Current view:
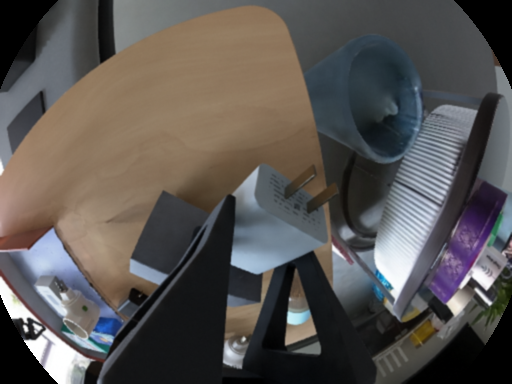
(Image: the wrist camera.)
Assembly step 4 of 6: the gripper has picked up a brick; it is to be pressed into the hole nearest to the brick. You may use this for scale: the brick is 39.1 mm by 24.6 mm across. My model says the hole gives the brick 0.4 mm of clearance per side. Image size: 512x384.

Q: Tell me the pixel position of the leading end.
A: [235, 246]
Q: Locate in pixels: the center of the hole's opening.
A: [219, 252]
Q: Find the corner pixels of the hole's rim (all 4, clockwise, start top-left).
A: [195, 223], [247, 246], [243, 279], [185, 259]
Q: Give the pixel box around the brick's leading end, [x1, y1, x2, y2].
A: [198, 213, 264, 276]
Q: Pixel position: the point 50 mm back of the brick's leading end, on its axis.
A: [300, 200]
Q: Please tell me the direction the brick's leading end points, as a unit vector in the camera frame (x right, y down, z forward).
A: [-0.58, 0.54, 0.61]
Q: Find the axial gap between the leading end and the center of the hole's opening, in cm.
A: 1.75 cm
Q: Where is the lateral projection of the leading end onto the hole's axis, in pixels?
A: [232, 243]
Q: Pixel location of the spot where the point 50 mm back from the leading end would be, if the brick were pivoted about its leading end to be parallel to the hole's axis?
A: [300, 201]
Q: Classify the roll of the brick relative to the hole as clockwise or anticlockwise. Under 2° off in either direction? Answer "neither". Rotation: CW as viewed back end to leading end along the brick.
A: Clockwise
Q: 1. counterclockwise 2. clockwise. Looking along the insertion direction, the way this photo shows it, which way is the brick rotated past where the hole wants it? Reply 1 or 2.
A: 2
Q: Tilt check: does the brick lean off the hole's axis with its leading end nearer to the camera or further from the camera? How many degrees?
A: 0°
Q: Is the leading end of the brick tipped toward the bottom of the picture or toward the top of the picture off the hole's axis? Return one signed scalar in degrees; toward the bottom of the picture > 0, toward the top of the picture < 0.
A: 0
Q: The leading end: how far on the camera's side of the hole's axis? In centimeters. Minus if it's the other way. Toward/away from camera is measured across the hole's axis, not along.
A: -0.05
